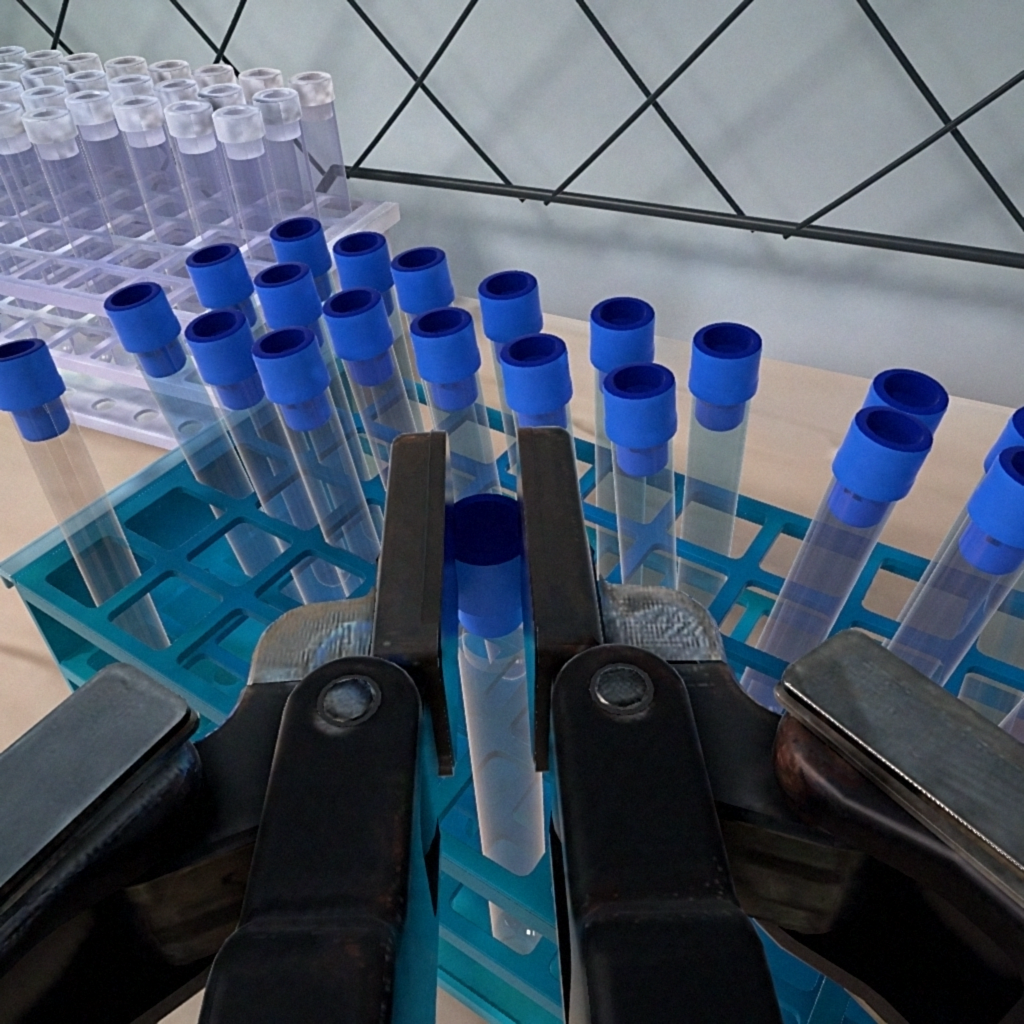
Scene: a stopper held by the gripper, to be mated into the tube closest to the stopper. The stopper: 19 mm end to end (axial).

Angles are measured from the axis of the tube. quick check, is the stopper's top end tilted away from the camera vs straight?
no
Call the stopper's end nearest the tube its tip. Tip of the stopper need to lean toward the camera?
Yes
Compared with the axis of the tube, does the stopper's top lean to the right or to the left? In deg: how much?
Right, 0.3°
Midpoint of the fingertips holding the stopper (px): (484, 486)
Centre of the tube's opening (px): (496, 633)
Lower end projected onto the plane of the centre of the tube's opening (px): (492, 619)
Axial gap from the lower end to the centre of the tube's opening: 1.2 mm
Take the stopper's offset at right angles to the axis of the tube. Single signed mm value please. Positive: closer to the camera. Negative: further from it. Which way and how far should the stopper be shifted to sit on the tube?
2.7
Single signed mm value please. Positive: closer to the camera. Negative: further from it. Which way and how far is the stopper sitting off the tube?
-2.7
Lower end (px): (492, 614)
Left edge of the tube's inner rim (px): (462, 636)
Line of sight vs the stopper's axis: 37.0°
